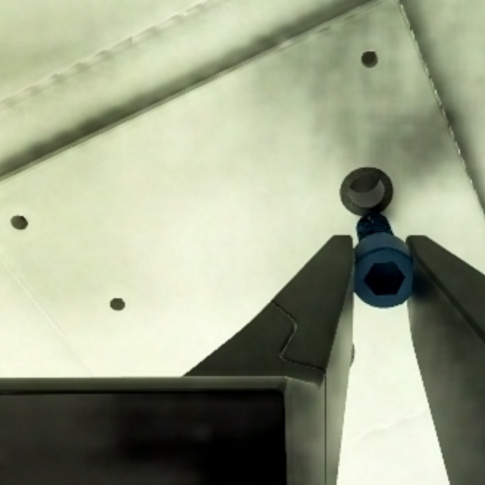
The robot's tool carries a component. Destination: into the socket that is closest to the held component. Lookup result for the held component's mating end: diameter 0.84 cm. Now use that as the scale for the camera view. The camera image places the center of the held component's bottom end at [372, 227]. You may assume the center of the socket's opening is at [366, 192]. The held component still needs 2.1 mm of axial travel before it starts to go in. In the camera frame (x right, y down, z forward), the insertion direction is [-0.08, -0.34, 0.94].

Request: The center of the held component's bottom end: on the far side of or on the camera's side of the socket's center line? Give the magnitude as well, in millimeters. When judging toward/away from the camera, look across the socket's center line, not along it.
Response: Far side, 9 mm
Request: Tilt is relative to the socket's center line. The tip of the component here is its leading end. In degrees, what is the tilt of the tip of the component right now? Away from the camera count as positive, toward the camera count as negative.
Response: +8°
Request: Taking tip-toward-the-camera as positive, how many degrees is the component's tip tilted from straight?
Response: -8 degrees
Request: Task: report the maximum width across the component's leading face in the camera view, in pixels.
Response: 34 px
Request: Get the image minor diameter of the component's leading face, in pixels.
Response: 32 px
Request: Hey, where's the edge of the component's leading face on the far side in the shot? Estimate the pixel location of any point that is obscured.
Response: [377, 243]
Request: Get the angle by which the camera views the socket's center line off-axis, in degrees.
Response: 24 degrees
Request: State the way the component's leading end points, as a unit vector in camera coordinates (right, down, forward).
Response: [-0.02, -0.21, 0.98]
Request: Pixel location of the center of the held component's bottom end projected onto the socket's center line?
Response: [367, 195]
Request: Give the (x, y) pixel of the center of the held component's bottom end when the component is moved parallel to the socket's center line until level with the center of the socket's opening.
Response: [371, 223]
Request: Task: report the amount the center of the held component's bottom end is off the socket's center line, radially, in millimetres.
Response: 9 mm
